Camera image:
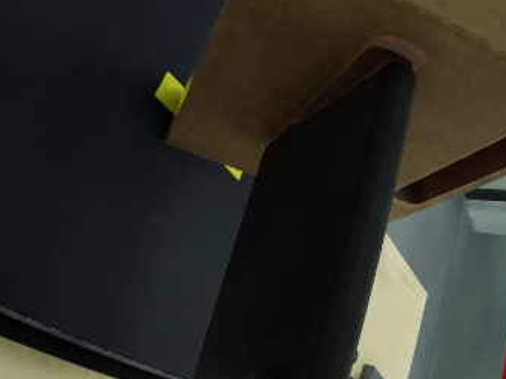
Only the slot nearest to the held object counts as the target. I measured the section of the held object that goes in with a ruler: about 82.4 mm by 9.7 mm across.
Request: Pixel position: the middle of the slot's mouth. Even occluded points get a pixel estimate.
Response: [328, 114]

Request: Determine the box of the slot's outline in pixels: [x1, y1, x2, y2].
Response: [269, 50, 413, 156]

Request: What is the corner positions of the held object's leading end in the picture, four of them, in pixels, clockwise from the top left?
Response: [266, 142], [394, 53], [420, 68], [286, 151]

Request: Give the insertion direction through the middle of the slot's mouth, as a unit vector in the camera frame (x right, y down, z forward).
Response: [0.26, -0.90, 0.34]

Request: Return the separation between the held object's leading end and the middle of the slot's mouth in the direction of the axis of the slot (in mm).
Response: 0.6 mm

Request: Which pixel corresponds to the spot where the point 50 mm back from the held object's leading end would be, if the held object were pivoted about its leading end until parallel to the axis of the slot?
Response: [288, 272]

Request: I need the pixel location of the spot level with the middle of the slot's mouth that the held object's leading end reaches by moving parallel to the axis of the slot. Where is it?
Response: [330, 109]

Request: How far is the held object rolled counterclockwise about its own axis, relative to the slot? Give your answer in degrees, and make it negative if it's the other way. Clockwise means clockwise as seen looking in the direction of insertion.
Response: -5.4

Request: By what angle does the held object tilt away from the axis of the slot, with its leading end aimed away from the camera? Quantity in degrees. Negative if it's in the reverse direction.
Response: 0.2

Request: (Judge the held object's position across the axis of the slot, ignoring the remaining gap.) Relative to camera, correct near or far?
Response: Far

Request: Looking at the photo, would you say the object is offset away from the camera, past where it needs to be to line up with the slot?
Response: No

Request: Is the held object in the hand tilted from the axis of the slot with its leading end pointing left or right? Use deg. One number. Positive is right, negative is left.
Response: 1.0
